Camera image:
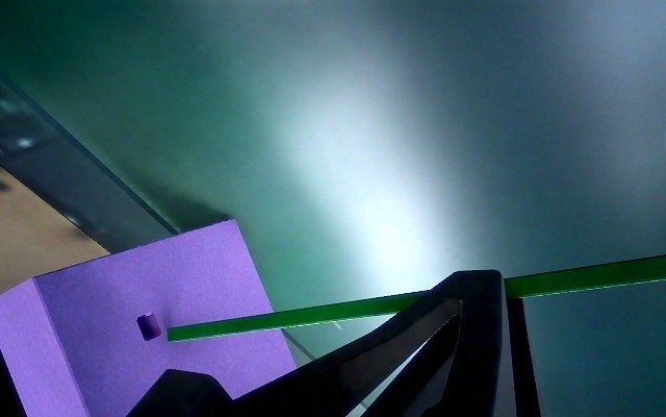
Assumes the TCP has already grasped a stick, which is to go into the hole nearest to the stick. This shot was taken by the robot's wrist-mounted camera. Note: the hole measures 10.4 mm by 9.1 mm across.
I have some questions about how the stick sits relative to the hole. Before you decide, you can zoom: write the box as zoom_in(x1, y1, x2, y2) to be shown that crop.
zoom_in(130, 277, 270, 417)
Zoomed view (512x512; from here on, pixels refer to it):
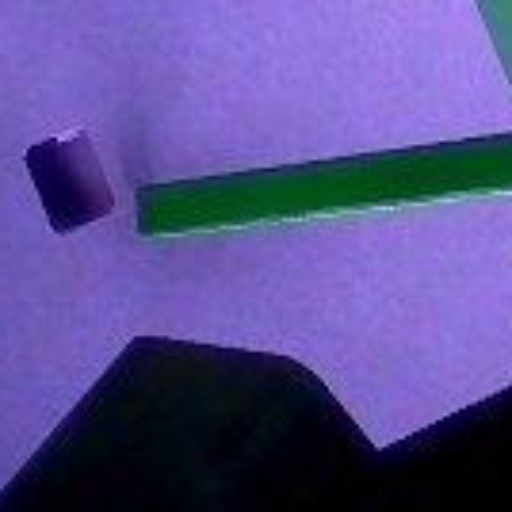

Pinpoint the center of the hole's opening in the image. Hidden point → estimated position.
[70, 180]

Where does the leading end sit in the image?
[151, 211]

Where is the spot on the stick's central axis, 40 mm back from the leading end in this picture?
[408, 175]

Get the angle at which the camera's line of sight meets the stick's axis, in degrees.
39 degrees

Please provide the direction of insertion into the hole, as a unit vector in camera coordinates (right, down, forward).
[-0.79, 0.35, 0.51]

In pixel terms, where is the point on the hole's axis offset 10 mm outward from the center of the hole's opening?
[127, 158]

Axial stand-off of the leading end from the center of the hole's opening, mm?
3.0 mm

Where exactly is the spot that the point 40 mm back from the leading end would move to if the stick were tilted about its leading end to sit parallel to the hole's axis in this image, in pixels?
[402, 119]

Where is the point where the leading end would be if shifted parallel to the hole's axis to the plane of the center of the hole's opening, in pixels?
[134, 217]

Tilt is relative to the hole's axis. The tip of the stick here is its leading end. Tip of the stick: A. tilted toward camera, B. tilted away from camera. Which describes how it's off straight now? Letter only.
B

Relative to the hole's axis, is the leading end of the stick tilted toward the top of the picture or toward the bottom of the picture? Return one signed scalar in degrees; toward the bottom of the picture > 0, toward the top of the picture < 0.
-8

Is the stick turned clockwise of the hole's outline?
Yes.

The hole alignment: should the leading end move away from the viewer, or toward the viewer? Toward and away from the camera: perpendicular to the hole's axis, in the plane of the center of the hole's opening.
toward

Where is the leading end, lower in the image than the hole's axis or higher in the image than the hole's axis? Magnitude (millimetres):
lower, 6.4 mm
